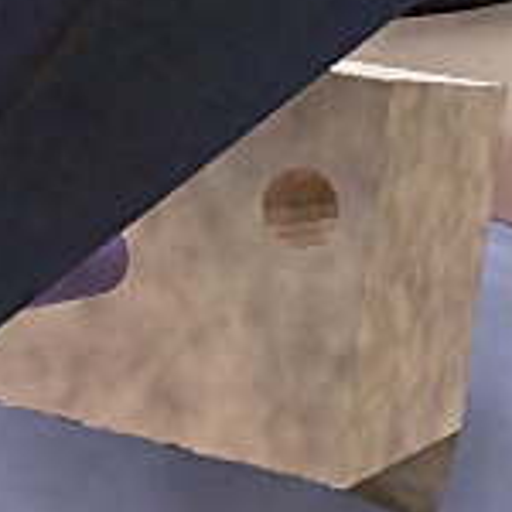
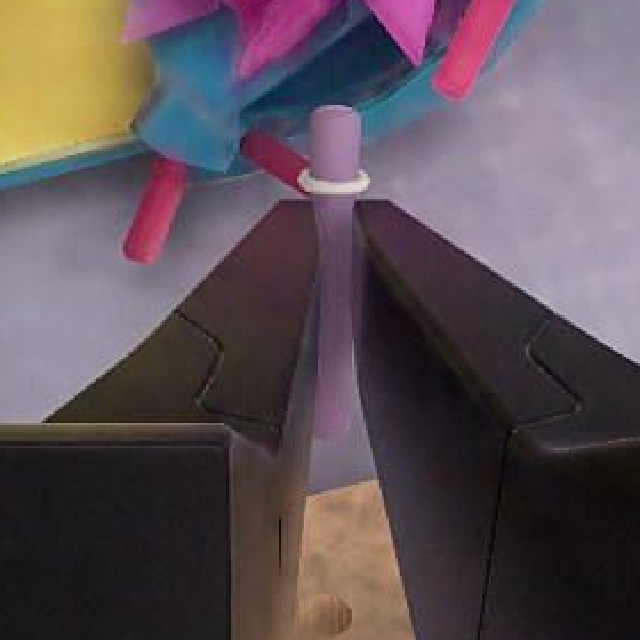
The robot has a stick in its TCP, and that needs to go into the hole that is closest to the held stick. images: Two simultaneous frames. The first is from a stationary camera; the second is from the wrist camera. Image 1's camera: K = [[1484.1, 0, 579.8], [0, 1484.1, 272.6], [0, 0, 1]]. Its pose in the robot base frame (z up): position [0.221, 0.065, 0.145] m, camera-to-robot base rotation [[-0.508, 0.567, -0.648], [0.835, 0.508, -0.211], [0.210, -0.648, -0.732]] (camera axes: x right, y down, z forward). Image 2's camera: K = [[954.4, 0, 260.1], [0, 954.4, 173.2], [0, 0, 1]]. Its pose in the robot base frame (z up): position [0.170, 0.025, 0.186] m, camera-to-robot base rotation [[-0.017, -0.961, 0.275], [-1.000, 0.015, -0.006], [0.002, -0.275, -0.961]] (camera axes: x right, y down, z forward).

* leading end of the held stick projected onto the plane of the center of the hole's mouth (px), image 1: (289, 226)
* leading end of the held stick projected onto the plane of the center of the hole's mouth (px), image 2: (324, 604)
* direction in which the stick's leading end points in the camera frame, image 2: [0.00, 0.96, 0.29]
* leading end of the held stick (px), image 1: (101, 252)

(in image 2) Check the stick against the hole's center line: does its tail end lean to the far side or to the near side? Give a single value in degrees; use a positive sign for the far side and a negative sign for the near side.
2
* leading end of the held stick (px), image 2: (326, 432)

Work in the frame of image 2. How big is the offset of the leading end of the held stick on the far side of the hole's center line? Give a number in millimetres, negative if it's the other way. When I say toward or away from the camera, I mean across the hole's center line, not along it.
1.7

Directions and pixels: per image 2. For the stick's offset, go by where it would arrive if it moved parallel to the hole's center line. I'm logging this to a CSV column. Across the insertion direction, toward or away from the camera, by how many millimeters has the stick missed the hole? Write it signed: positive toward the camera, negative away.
-1.7
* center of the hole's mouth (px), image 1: (300, 210)

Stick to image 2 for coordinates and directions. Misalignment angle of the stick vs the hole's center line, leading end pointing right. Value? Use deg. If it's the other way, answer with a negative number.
-1
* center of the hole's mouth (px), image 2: (324, 615)
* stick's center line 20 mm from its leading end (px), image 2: (330, 279)

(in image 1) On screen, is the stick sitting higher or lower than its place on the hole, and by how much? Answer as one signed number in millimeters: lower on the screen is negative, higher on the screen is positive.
-1.3 mm

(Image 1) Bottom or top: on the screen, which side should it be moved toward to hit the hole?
top
